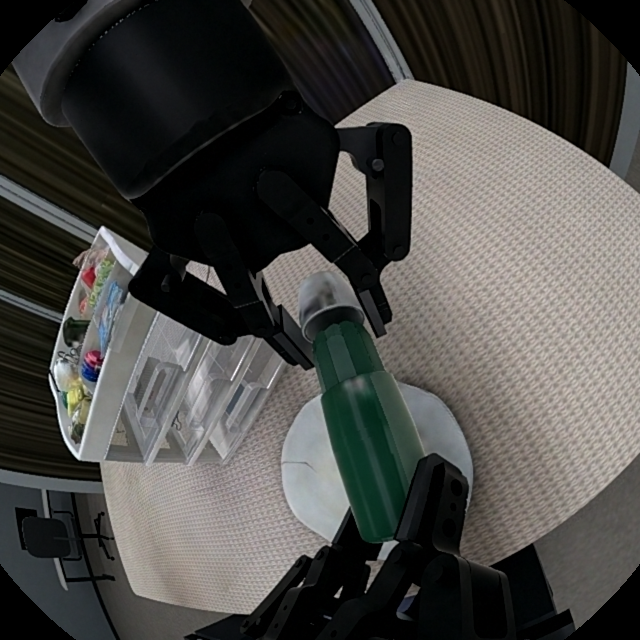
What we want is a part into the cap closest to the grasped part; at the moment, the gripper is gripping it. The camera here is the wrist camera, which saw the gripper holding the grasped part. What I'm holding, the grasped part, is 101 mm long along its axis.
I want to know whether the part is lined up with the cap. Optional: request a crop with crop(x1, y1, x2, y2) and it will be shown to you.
crop(180, 280, 520, 620)
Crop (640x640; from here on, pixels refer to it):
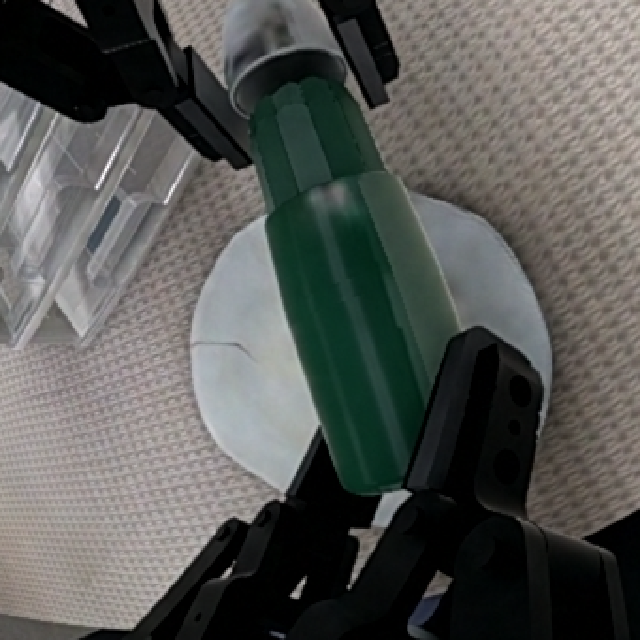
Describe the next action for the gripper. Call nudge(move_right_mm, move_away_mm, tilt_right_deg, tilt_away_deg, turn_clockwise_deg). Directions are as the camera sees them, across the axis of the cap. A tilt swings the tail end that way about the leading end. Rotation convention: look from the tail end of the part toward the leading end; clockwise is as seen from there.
nudge(-0.3, 7.6, 0, -1, 0)
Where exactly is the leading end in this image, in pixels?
[299, 108]
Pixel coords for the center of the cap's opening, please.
[291, 87]
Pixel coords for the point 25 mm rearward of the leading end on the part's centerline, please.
[326, 185]
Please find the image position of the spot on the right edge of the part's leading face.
[349, 91]
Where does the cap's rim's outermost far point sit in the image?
[300, 114]
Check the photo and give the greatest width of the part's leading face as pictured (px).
106
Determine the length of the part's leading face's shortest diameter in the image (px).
54
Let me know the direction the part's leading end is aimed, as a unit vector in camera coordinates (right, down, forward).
[-0.25, -0.77, 0.58]
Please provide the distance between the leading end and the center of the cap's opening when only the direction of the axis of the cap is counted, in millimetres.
12.9
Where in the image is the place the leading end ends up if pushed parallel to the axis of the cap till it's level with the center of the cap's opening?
[287, 73]
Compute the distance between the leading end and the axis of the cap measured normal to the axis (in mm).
7.6
